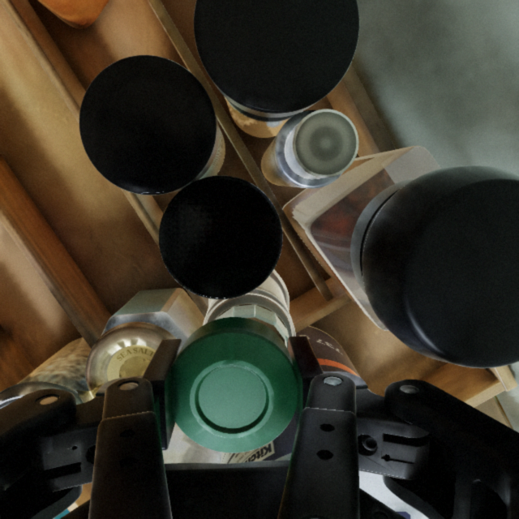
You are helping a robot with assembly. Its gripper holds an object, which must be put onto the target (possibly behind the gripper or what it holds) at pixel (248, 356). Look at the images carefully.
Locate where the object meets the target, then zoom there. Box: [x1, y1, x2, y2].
[140, 260, 320, 440]
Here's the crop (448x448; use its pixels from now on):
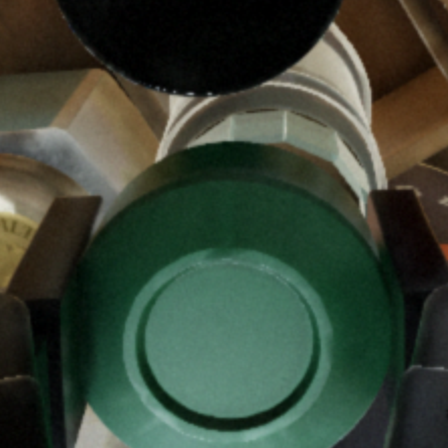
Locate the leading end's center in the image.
(234, 279)
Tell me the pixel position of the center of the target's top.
(268, 239)
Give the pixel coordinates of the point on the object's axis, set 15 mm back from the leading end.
(229, 332)
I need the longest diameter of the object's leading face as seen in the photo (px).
291 px
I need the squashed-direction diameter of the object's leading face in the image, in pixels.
271 px
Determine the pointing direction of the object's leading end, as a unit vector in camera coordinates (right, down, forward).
[-0.02, -0.18, 0.98]
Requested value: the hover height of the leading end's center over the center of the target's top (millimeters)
21 mm
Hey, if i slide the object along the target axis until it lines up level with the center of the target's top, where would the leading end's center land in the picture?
(237, 221)
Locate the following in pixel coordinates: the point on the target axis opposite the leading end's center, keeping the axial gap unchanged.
(269, 298)
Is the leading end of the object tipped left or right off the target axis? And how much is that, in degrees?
Right, 1°
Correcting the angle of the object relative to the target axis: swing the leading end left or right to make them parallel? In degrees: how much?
Left, 1°
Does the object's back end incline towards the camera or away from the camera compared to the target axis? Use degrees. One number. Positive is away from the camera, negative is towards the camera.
0
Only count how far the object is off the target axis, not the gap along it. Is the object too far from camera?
No
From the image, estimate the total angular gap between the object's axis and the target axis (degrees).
1°
